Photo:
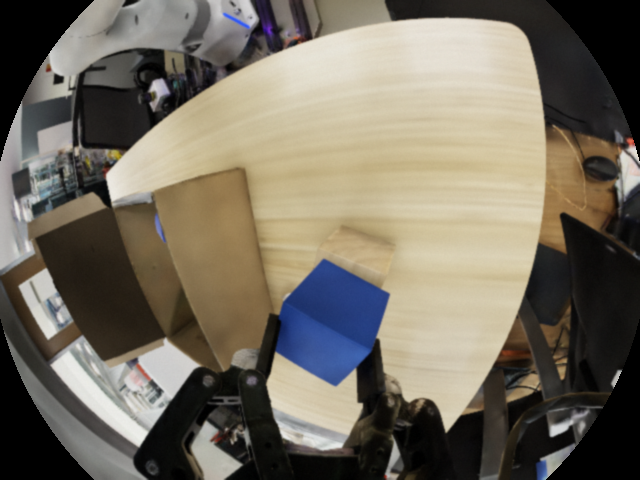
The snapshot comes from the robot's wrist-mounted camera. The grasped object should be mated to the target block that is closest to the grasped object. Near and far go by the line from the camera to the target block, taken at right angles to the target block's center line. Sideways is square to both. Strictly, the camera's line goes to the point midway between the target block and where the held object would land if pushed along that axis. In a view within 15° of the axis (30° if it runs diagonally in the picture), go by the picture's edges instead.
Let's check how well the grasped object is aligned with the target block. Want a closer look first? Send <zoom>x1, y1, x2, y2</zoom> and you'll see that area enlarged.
<zoom>260, 220, 450, 410</zoom>
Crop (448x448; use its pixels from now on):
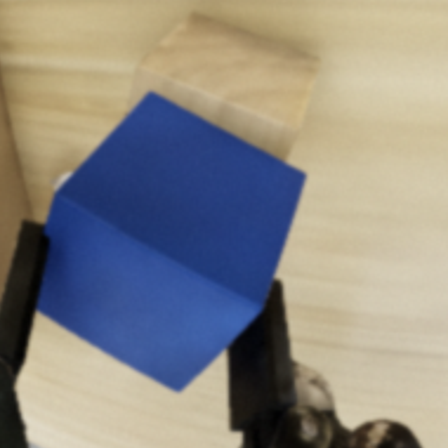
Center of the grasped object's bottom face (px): (197, 190)
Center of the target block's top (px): (194, 164)
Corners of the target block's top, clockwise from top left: (134, 64), (300, 130), (245, 249), (108, 188)
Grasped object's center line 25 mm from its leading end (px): (165, 242)
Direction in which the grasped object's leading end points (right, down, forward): [0.42, -0.38, 0.83]
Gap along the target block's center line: 0.45 cm
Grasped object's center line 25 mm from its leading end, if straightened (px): (166, 242)
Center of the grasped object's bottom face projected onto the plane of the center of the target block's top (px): (202, 181)

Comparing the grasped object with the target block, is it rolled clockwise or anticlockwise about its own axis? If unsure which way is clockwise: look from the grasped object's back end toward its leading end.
Clockwise

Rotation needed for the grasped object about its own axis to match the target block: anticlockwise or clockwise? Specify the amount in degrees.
7° anticlockwise

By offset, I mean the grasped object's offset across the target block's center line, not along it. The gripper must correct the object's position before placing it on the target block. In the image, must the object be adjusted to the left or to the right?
To the left

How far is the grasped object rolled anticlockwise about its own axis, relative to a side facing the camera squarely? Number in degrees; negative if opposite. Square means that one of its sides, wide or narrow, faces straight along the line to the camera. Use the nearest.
+1

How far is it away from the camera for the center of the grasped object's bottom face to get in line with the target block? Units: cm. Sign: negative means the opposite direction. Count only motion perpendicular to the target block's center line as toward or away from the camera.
-0.46

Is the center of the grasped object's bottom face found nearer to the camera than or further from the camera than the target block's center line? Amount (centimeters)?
0.46 cm further
